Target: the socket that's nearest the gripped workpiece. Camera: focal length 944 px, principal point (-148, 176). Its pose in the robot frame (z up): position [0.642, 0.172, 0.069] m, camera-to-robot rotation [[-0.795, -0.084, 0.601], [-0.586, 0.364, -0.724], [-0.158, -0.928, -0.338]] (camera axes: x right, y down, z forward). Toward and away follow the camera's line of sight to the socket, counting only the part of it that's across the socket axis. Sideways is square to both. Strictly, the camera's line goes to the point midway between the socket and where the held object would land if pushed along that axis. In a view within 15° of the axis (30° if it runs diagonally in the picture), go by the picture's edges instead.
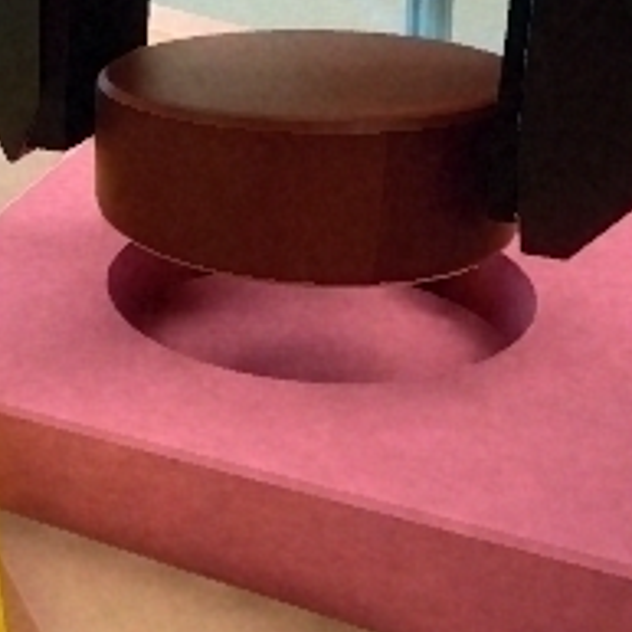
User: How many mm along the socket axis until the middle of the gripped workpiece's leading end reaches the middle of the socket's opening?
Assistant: 8.8 mm
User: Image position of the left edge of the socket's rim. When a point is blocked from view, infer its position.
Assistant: (108, 268)
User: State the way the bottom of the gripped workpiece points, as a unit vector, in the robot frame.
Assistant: [0.05, 0.05, -1.00]
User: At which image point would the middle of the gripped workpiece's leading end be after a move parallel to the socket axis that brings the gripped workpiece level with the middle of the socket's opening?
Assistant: (289, 280)
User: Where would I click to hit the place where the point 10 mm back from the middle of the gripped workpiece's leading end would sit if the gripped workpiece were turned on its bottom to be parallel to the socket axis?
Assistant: (289, 126)
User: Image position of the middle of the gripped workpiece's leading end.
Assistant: (289, 210)
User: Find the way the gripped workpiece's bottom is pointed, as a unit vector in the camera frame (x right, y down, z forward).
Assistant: [0.09, 0.94, 0.33]
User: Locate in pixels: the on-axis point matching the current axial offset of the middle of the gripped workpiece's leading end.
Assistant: (303, 206)
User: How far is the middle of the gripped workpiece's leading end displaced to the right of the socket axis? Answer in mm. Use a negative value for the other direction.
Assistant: -1.4
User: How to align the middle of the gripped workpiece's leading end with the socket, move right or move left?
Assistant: right
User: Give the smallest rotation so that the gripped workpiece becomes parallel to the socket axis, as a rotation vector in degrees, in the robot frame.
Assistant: [-3, 3, 0]
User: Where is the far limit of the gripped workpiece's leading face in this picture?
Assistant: (289, 152)
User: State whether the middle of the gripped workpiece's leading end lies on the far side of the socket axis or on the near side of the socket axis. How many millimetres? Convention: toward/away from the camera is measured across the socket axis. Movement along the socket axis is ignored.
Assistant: 1.1 mm to the near side
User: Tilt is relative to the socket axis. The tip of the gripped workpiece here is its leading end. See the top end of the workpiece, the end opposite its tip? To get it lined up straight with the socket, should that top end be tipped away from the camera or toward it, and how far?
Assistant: Toward the camera, 2 degrees.
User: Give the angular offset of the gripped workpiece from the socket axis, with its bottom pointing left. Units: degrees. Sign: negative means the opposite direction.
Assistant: 4
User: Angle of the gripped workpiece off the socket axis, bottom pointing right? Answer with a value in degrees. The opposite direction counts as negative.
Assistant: -4
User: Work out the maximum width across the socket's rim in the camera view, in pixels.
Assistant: 431
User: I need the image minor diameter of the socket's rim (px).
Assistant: 181
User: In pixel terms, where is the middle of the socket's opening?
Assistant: (302, 276)
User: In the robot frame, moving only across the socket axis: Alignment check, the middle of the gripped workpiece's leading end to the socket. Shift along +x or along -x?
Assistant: -x
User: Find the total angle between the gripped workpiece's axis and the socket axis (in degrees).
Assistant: 4
